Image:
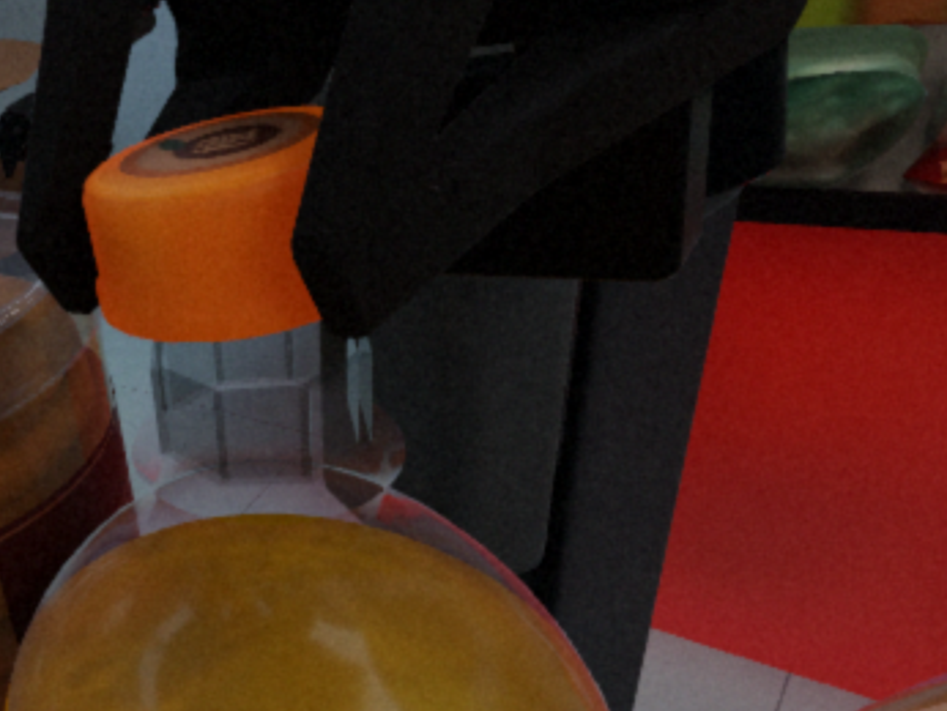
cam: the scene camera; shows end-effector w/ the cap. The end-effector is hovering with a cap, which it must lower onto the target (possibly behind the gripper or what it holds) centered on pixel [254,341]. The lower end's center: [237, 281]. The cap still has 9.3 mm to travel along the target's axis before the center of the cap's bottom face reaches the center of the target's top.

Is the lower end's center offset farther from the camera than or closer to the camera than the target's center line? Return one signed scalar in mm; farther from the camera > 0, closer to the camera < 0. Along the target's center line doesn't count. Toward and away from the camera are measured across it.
-2.1

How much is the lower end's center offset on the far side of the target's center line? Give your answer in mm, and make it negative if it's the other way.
-2.1

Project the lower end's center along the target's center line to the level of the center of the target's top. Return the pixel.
[242, 350]

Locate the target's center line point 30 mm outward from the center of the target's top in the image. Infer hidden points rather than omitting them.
[238, 97]

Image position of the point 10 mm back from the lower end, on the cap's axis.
[224, 199]

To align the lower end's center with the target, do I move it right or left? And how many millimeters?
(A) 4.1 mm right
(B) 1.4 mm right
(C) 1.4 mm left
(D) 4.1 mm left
B

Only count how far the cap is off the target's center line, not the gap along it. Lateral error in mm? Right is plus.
-1.4 mm

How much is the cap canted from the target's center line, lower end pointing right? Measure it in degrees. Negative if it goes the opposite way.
4

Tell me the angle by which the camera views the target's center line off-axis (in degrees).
61

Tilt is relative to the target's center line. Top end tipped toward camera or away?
away

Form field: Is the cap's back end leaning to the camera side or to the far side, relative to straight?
The back end leans 3° to the far side.
